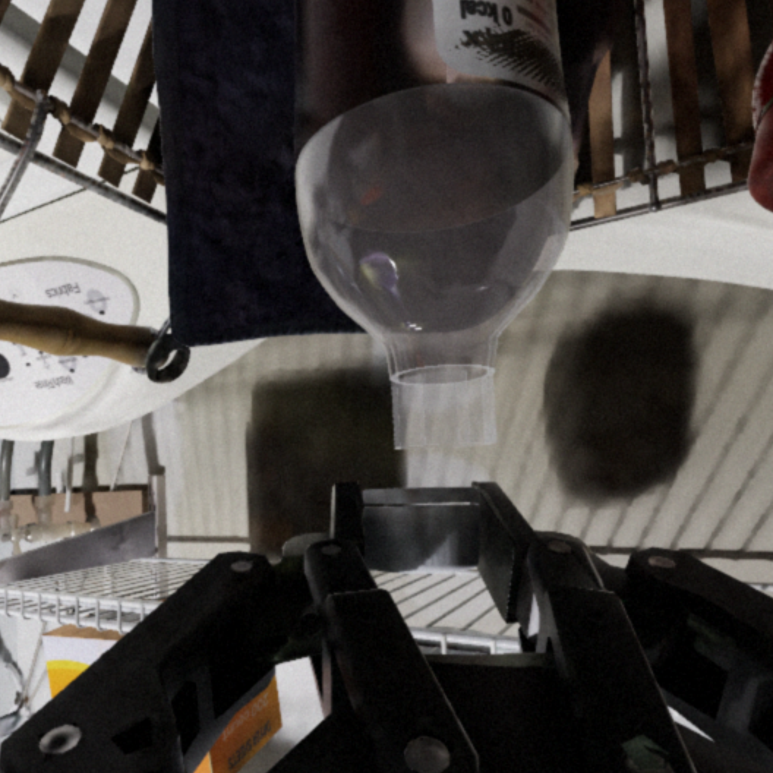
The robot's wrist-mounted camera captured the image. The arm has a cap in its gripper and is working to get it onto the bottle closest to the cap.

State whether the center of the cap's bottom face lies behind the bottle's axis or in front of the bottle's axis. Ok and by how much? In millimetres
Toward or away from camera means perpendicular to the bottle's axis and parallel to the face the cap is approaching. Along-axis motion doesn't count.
Hard to tell from this view: somewhere between 11.0 mm in front and 17.0 mm behind. A closer look or another angle would help.
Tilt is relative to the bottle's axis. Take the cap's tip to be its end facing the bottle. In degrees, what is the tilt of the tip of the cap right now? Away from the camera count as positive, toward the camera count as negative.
+2°
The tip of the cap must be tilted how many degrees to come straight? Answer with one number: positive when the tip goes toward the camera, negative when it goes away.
+2°
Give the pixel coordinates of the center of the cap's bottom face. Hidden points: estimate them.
(420, 488)
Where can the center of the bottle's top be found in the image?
(444, 446)
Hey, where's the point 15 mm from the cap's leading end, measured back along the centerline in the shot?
(422, 545)
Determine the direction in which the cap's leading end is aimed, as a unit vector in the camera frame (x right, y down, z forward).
[-0.02, -1.00, 0.09]
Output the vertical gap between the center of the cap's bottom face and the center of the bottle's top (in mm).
10.7
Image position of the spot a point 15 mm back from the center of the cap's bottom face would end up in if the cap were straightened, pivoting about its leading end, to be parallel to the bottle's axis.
(423, 545)
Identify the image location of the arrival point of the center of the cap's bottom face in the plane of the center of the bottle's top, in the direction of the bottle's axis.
(418, 448)
